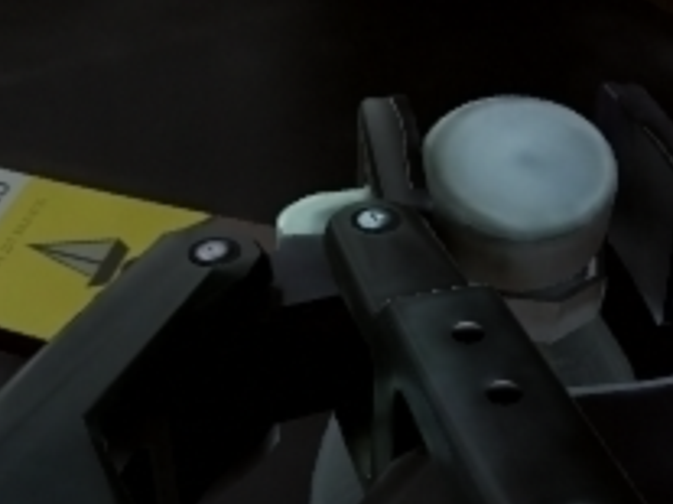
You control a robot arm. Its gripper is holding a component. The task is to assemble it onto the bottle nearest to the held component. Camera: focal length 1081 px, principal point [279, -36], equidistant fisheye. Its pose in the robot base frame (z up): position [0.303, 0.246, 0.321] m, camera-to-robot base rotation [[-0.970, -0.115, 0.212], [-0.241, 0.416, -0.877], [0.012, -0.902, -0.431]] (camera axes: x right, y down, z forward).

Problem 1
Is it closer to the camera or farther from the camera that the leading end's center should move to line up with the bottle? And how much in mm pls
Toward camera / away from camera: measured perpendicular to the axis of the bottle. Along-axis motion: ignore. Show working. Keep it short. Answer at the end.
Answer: Leading end at [511, 213], bottle at [531, 249]
Gap along the axis ≈ 3.6 mm
Pushed straight on, it lands at [508, 231]
Its miss has a component of 13.3 px farther from the camera
Scale that way ≈ 4.12 px/mm
Offset = 13.3 / 4.12 = 3.2 mm
Final answer: Closer, 3.2 mm
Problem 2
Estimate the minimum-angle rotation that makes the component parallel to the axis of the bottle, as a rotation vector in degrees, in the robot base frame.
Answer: [12, -1, 0]
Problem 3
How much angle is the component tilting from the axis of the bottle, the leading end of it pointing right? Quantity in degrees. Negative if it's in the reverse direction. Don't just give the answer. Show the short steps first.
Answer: Leading end at [511, 213]
10 mm back along its center line: [517, 169]
If it were straight, that would be at [519, 160]
The difference has a component of 0.5 px left
At about 6.8 px/mm, that's 0.5 / 6.8 = 0.1 mm
Its upper end leans asin(0.1 / 10) = 1° that way, so its leading end points right
Final answer: 1
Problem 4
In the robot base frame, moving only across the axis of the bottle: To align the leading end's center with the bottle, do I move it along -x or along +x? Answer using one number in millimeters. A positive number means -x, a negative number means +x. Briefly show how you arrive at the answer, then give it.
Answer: Move right ≈ 4.0 mm, along [-1.00, 0.05, 0.00]
Move farther from the camera ≈ -3.2 mm, along [-0.05, -1.00, 0.00]
x: 4.0 × -1.0 + -3.2 × -0.05 = -3.8 mm
Final answer: 3.8
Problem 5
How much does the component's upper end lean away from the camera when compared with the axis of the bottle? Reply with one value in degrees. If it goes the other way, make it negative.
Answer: -12
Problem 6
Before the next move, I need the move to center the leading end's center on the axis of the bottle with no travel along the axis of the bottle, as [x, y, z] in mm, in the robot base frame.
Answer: [-3.8, 3.4, 0.0]
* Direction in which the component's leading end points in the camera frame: [0.05, 0.80, 0.60]
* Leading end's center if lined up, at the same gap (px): [534, 231]
